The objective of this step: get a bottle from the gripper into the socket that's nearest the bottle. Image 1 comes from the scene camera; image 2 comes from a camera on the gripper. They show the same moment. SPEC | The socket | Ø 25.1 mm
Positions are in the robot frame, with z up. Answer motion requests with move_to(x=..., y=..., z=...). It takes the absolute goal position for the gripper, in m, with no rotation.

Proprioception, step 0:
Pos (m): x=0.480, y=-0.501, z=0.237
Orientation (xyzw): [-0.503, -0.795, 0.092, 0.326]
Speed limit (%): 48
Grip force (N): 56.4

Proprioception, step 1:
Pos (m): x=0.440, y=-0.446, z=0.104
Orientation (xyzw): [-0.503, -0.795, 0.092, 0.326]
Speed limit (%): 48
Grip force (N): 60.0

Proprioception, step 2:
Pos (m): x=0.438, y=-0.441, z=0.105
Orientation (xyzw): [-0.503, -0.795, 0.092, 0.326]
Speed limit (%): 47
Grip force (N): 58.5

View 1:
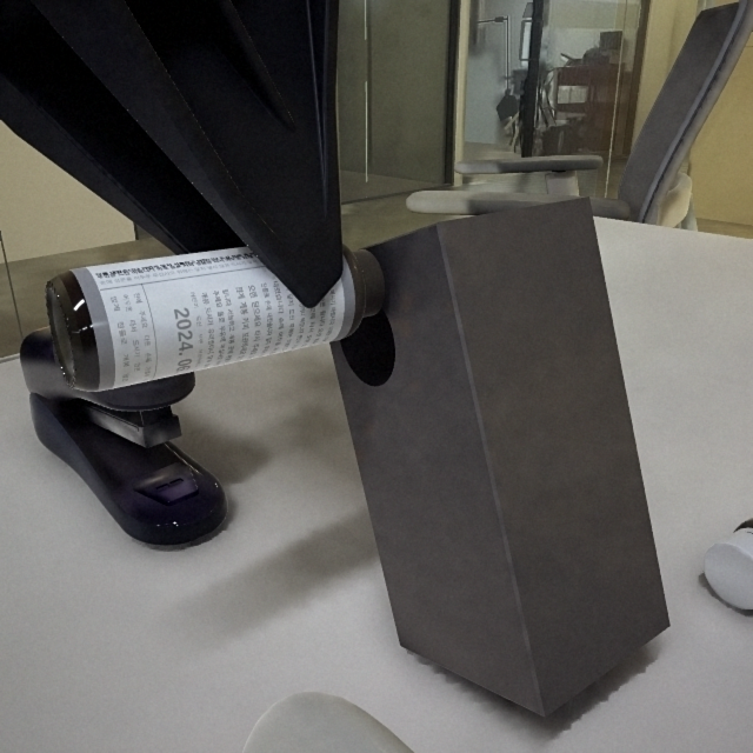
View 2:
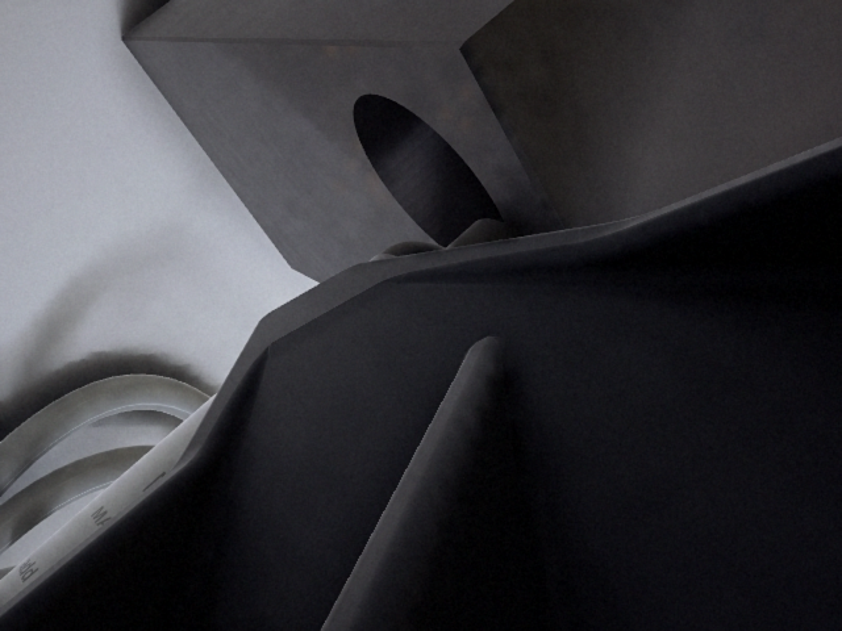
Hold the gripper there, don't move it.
move_to(x=0.438, y=-0.441, z=0.105)
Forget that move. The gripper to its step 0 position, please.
move_to(x=0.480, y=-0.501, z=0.237)
